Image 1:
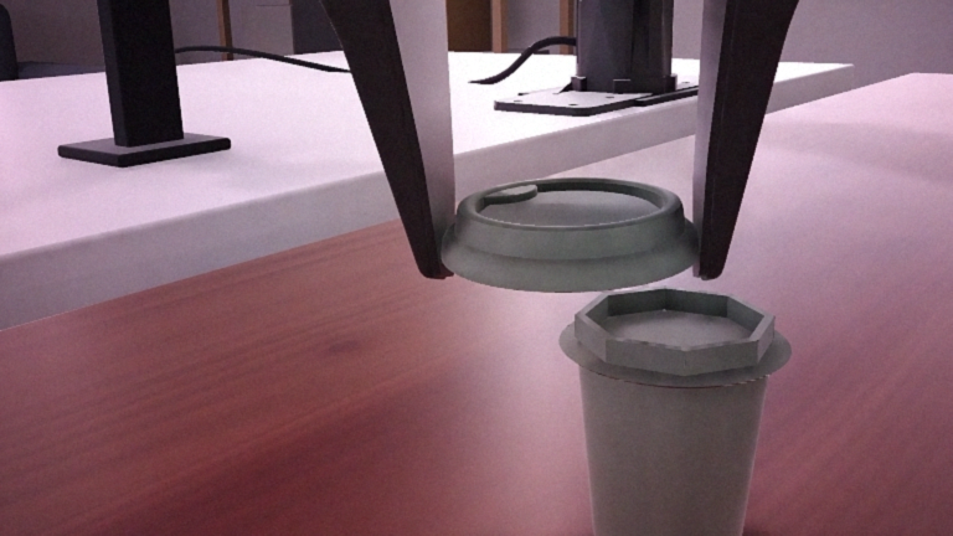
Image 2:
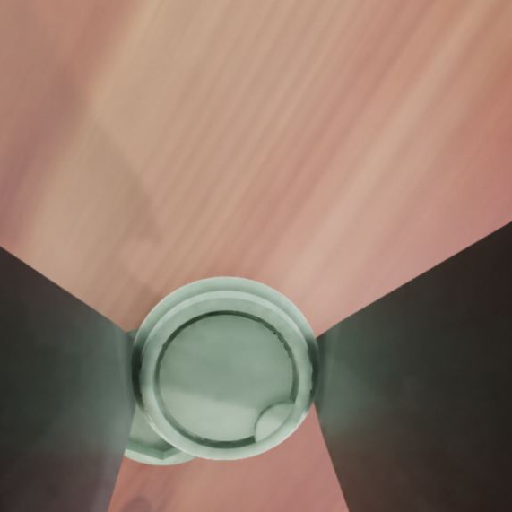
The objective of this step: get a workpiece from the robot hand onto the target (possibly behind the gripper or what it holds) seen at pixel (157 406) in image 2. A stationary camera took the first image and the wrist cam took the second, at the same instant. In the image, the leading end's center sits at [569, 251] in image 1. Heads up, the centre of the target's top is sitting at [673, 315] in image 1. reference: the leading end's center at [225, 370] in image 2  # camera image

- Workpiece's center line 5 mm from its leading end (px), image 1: [568, 216]
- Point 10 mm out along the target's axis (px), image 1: [675, 253]
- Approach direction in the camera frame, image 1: [0.02, 0.96, 0.28]
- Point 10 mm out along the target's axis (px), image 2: [150, 426]
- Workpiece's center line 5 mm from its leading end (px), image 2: [226, 378]
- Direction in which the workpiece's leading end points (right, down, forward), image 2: [-0.03, -0.26, 0.97]
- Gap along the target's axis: 13.9 mm
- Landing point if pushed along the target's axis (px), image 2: [225, 349]
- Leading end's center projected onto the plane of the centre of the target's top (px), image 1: [568, 343]
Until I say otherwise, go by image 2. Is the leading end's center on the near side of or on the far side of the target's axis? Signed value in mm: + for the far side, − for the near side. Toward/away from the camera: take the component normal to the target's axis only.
-16.5
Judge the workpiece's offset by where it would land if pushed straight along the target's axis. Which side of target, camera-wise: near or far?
Near.
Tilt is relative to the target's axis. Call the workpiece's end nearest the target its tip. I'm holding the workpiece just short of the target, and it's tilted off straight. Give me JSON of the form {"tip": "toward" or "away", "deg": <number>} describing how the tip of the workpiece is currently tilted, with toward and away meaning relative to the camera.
{"tip": "away", "deg": 2}
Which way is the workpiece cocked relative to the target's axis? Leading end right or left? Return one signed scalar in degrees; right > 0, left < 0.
-1
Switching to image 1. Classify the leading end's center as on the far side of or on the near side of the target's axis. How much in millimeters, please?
Near side, 13.9 mm
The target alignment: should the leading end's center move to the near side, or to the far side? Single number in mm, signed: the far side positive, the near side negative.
13.9
